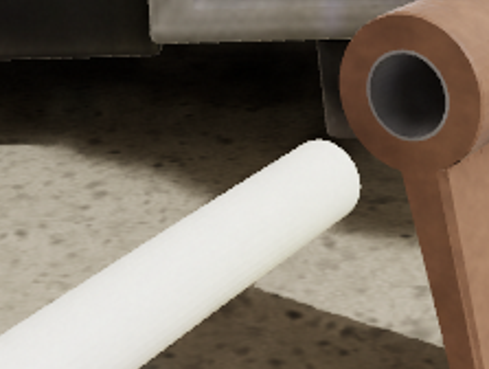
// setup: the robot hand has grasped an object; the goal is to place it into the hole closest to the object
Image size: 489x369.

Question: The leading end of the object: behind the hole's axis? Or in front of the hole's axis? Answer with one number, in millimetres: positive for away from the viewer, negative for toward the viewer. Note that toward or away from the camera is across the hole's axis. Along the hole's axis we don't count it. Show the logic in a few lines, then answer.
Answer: Leading end at (334, 172), hole at (406, 96)
Gap along the axis ≈ 13.9 mm
Pushed straight in, it lands at (394, 139)
Its miss has a component of 31.5 px away from the viewer
Scale that way ≈ 6.19 px/mm
Offset = 31.5 / 6.19 = 5.1 mm
=> 5.1

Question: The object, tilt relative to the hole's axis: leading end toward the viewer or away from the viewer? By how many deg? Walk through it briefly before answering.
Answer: If it were straight, the object would be seen about 41° from end-on
It's seen about 44° from end-on
Its tail end leans 44 - 41 = 3° away from the viewer, so its leading end points toward the viewer
=> 3° toward

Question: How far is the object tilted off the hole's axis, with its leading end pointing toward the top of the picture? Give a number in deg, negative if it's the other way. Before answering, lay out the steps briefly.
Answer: Leading end at (334, 172)
30 mm back along its center line: (168, 282)
If it were straight, that would be at (168, 266)
The difference has a component of 14.3 px toward the bottom of the picture
At about 9.51 px/mm, that's 14.3 / 9.51 = 1.5 mm
Its tail end leans asin(1.5 / 30) = 3° that way, so its leading end points toward the top of the picture
=> 3

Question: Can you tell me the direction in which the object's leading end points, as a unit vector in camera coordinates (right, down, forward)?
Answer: [0.64, -0.42, 0.65]

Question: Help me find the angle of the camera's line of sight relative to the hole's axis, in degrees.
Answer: 36
